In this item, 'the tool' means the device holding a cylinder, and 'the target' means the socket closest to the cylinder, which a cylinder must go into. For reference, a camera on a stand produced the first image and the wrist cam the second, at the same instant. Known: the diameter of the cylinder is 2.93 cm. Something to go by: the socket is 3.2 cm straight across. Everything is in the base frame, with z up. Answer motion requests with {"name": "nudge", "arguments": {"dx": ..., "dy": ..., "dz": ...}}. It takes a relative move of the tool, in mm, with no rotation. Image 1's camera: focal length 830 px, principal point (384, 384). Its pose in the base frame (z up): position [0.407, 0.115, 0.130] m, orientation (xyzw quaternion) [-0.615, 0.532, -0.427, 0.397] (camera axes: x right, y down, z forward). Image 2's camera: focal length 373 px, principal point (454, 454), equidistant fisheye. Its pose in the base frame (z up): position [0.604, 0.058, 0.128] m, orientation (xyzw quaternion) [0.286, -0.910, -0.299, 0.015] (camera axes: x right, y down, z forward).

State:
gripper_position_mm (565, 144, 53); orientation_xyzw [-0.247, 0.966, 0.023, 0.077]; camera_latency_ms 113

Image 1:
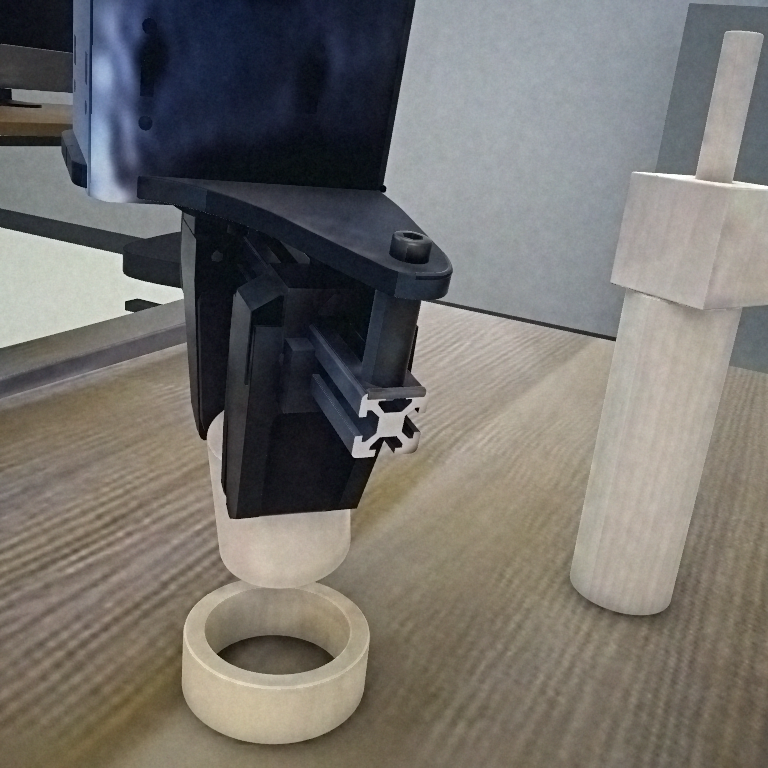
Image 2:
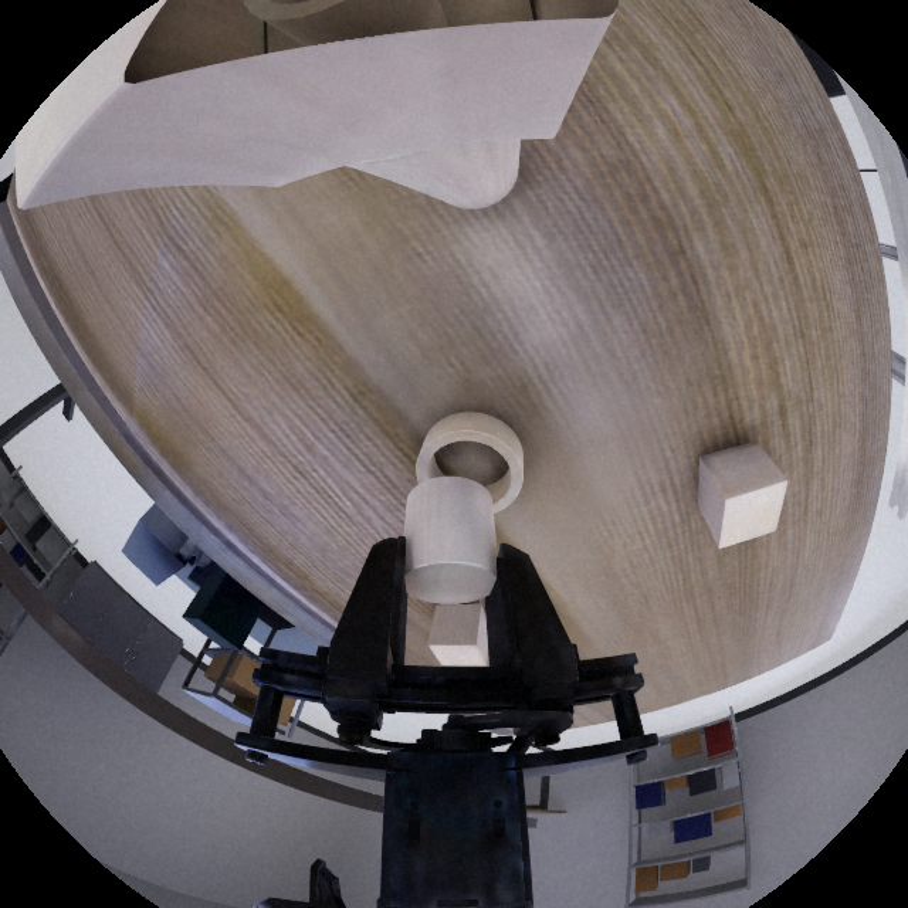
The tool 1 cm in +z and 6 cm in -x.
{"name": "nudge", "arguments": {"dx": -60, "dy": 0, "dz": 10}}
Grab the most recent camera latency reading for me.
113 ms
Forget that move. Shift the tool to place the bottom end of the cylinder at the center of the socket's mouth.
{"name": "nudge", "arguments": {"dx": -5, "dy": -1, "dz": -19}}
